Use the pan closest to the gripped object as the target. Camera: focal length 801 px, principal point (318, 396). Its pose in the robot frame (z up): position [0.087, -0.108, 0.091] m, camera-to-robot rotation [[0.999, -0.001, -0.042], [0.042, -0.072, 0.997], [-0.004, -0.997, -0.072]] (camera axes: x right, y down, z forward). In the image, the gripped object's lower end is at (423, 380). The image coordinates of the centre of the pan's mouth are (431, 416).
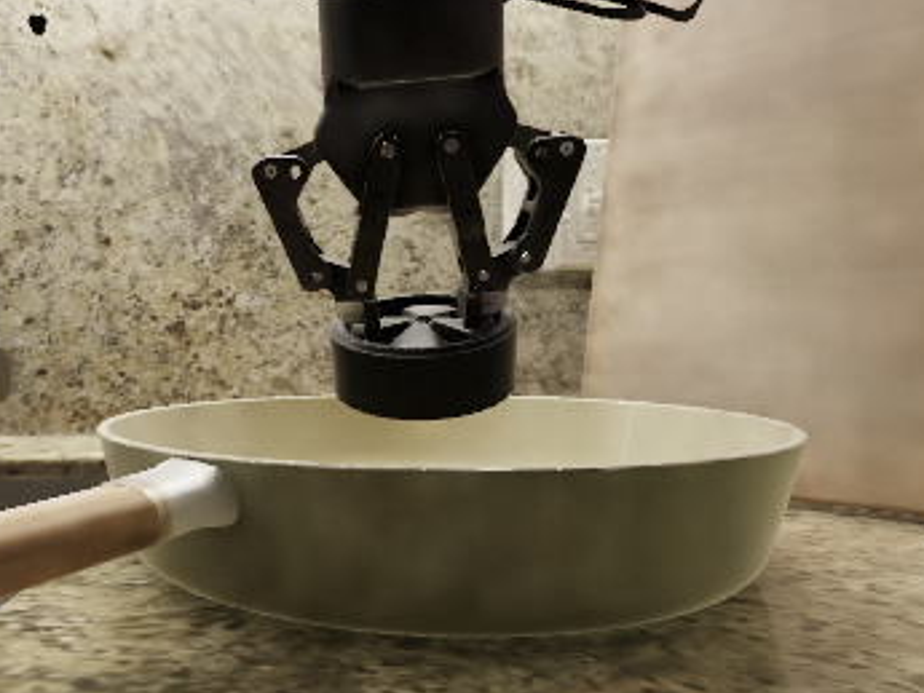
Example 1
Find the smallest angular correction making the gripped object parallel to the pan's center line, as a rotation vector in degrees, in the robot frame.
[-20, 4, 0]
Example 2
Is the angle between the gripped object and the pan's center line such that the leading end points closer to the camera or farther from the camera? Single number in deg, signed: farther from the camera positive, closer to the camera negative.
+20
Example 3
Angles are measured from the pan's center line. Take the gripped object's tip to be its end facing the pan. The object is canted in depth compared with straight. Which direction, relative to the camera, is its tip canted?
Away from the camera
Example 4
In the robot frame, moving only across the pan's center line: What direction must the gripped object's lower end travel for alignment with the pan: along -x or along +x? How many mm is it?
1.9 mm +x
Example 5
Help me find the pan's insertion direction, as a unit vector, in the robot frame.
[0.00, 0.00, -1.00]
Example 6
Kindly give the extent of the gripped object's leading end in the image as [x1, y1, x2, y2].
[333, 348, 515, 420]
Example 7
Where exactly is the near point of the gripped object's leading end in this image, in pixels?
(424, 420)
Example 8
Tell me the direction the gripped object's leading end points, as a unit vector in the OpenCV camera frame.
[0.08, 0.91, 0.41]
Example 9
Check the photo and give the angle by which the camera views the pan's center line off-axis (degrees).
84
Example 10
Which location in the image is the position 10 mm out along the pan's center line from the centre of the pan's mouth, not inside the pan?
(431, 394)
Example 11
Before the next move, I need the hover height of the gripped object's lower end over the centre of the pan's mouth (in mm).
15.1
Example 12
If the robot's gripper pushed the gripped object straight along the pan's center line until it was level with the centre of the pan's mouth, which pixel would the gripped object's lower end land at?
(423, 413)
